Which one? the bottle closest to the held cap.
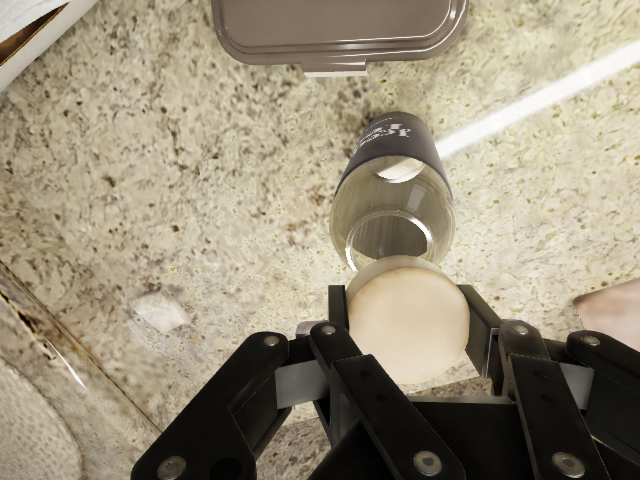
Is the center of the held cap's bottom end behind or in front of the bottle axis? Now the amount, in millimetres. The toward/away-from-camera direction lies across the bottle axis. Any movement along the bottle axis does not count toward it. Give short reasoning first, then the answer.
Leading end at [398, 308], bottle at [388, 251]
Gap along the axis ≈ 19.1 mm
Pushed straight on, it lands at [398, 284]
Its miss has a component of 32.6 px away from the viewer
Scale that way ≈ 1.81 px/mm
Offset = 32.6 / 1.81 = 18.0 mm
Answer: behind, 18.0 mm

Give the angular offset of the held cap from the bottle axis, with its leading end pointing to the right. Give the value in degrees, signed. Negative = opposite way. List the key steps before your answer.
Leading end at [398, 308]
20 mm back along its center line: [407, 328]
If it were straight, that would be at [397, 338]
The difference has a component of 9.4 px to the right
At about 2.6 px/mm, that's 9.4 / 2.6 = 3.6 mm
Its back end leans asin(3.6 / 20) = 10° that way, so its leading end points to the left
Answer: -10

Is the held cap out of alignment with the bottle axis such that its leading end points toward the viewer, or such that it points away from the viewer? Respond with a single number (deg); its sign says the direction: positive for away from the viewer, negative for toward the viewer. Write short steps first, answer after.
Leading end at [398, 308]
20 mm back along its center line: [407, 328]
If it were straight, that would be at [397, 338]
The difference has a component of 9.1 px toward the viewer
At about 2.0 px/mm, that's 9.1 / 2.0 = 4.6 mm
Its back end leans asin(4.6 / 20) = 13° that way, so its leading end points away from the viewer
Answer: 13
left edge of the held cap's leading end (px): [341, 308]
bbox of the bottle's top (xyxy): [345, 211, 434, 288]
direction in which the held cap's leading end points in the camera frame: [0.02, -0.22, 0.97]
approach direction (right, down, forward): [0.19, -0.44, 0.88]
